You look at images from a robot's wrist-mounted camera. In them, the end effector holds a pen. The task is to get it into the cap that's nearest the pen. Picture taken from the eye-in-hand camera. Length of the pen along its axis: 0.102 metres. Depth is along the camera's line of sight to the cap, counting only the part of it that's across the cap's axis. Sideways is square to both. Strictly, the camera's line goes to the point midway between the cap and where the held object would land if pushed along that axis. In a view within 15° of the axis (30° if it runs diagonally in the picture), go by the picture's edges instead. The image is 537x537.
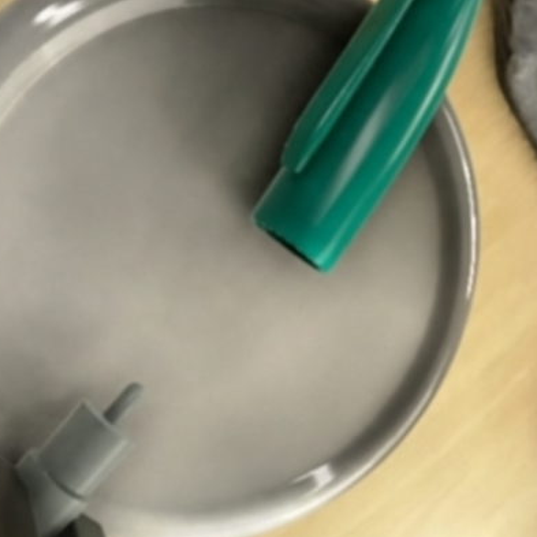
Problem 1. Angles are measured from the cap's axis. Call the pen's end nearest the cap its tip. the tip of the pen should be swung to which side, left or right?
left
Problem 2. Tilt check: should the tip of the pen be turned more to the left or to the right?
left
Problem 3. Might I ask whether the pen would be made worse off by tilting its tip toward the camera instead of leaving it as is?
No
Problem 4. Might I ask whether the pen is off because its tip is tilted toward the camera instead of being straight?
No
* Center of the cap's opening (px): (288, 246)
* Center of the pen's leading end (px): (141, 384)
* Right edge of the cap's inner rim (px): (321, 271)
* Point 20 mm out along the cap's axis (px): (198, 368)
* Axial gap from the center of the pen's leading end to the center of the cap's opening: 26 mm
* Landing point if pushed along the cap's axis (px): (258, 223)
